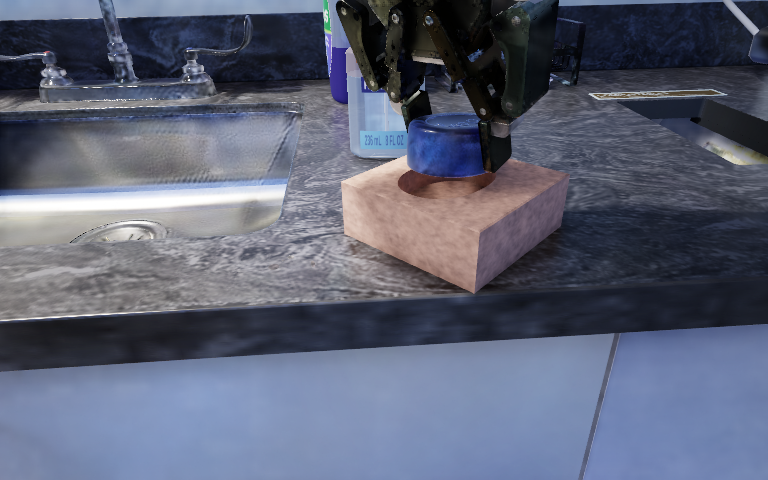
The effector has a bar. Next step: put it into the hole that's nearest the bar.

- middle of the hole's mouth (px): (447,177)
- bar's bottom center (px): (454,164)
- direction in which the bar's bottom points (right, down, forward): [-0.04, 0.91, 0.41]
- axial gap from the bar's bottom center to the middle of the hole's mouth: 10.9 mm
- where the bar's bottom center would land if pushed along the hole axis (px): (453,179)
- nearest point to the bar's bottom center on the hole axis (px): (448,162)
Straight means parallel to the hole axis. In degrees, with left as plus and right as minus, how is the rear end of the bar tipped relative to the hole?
-2.6°
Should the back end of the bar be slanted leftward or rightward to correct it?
It should be slanted leftward.
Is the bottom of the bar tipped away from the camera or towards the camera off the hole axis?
towards
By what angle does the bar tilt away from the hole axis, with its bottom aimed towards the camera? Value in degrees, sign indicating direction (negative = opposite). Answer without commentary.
5.6
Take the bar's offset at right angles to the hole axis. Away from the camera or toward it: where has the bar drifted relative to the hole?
Toward it
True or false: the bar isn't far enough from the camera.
True
